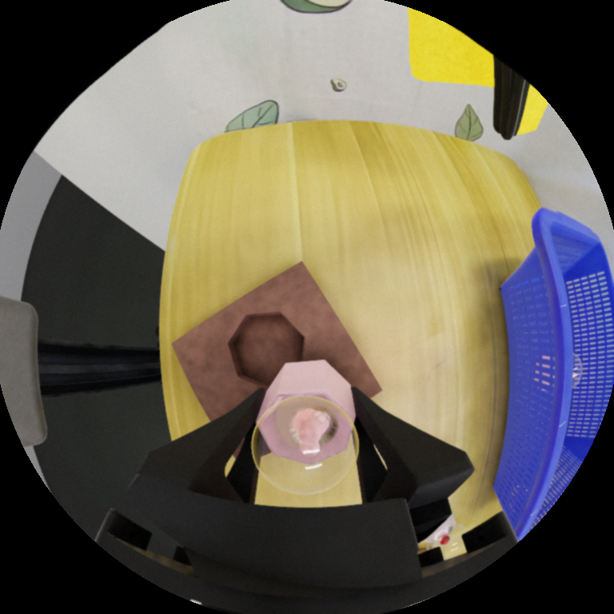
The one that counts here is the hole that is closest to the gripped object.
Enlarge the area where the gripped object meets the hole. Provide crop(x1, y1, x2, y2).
crop(180, 260, 430, 510)
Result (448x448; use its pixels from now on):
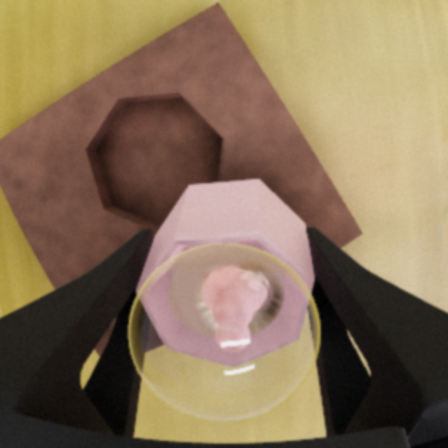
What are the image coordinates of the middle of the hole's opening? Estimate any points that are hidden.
(153, 161)
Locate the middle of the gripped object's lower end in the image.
(231, 245)
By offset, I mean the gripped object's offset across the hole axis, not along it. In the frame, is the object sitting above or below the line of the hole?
Below
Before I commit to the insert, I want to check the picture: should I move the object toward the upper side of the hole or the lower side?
Move it toward the upper side in the picture.
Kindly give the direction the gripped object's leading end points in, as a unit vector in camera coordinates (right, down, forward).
[0.02, -0.07, 1.00]
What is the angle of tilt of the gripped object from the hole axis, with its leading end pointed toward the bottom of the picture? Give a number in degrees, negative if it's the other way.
-14
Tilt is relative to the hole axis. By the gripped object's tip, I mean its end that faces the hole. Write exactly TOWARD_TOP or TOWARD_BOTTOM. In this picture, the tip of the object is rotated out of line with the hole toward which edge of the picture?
TOWARD_TOP
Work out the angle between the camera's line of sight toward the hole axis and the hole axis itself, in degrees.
13
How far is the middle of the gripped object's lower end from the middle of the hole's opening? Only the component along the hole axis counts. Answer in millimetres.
Unclear when looking along the axis: about 11 to 26 mm. A look from the side would help.
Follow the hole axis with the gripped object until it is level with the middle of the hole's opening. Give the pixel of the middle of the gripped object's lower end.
(232, 235)
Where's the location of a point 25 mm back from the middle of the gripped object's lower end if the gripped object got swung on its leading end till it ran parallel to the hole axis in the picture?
(229, 266)
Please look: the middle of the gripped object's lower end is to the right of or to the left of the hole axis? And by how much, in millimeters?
29.0 mm right
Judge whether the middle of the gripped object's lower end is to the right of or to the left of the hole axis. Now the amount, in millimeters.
29.0 mm right
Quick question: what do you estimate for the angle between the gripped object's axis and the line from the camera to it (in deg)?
27
